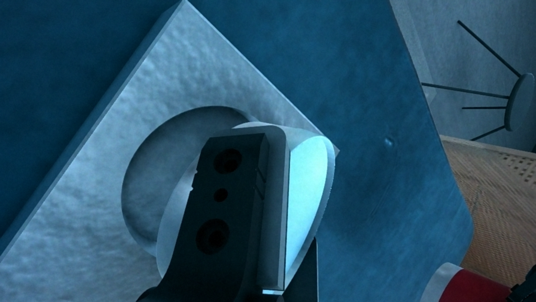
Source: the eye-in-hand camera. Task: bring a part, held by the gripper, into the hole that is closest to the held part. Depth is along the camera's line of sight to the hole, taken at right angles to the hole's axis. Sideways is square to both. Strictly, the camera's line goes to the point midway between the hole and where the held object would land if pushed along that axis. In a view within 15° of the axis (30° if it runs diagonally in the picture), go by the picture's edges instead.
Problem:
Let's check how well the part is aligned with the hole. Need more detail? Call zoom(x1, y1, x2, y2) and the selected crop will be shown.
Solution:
zoom(90, 2, 390, 302)
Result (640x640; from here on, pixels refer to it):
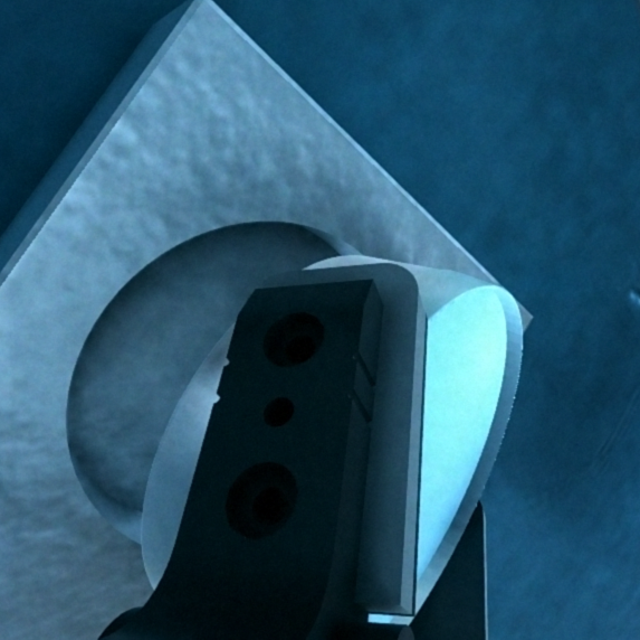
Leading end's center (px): (305, 433)
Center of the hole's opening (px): (266, 398)
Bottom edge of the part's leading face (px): (186, 612)
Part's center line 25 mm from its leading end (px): (412, 496)
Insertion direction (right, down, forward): [-0.55, -0.25, 0.80]
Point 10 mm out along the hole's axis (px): (284, 415)
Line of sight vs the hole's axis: 32.1°
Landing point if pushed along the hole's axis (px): (263, 393)
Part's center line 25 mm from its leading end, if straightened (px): (375, 498)
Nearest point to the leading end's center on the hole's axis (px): (308, 438)
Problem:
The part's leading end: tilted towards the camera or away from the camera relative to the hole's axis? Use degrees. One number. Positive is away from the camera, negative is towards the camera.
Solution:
-21.8
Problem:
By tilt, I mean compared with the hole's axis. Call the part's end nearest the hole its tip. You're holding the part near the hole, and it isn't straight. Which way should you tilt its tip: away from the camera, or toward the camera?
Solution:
away
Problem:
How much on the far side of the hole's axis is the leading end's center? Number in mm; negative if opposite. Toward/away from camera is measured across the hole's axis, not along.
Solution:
-1
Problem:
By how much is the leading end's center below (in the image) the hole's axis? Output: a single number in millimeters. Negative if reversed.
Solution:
0
